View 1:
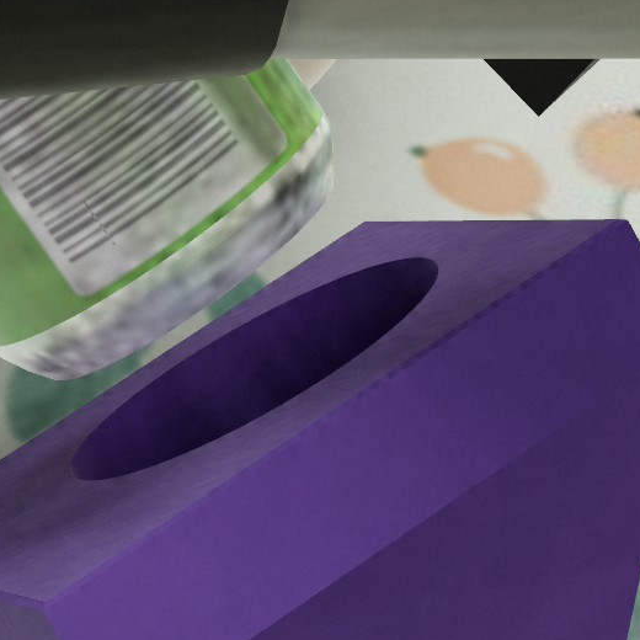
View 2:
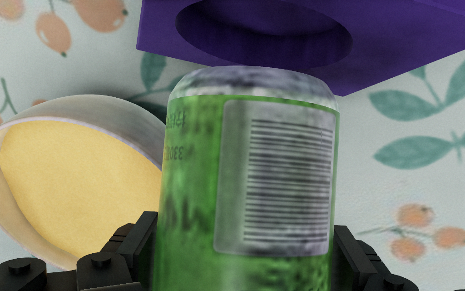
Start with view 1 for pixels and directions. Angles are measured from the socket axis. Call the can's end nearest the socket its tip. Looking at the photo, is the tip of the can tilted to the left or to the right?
To the right.

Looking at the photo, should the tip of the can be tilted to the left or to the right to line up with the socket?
To the left.

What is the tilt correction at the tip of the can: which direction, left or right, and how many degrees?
Left, 5.3°

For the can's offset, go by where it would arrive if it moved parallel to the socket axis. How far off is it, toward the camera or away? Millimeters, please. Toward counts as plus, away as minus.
-3 mm

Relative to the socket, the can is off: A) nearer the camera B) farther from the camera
B

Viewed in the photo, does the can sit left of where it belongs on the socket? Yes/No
Yes

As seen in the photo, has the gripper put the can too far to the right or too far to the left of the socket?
It has put it too far to the left.

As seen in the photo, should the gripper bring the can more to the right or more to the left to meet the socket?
It should bring it more to the right.
